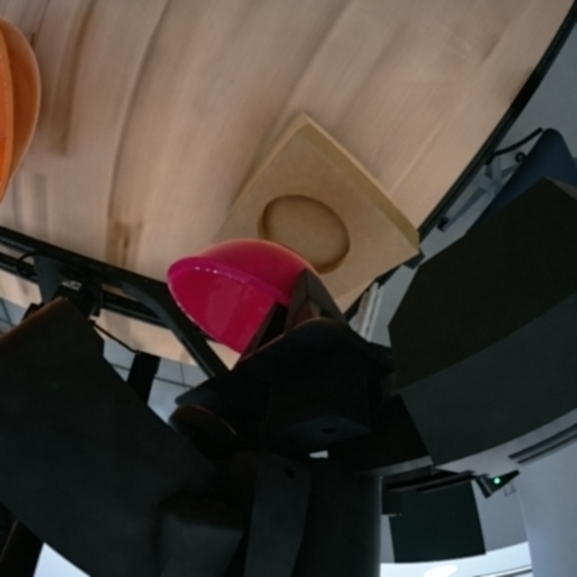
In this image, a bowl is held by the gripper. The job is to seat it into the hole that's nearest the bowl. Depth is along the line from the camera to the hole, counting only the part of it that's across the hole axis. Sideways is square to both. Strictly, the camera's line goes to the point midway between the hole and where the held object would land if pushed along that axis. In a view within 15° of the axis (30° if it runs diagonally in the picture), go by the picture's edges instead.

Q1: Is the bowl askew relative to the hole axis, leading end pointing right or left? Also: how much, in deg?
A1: 1 degree right

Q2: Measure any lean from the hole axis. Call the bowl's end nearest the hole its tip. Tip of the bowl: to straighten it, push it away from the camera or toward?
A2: Away

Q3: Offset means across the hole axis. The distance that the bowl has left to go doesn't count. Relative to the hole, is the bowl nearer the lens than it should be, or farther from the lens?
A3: Farther

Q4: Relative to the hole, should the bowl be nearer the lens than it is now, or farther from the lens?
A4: Nearer
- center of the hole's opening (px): (301, 238)
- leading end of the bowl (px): (281, 269)
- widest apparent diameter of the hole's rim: 98 px
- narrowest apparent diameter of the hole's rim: 75 px
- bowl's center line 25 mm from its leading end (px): (265, 296)
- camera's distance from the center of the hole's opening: 20.8 cm
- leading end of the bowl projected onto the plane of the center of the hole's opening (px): (294, 246)
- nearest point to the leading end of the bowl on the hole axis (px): (288, 261)
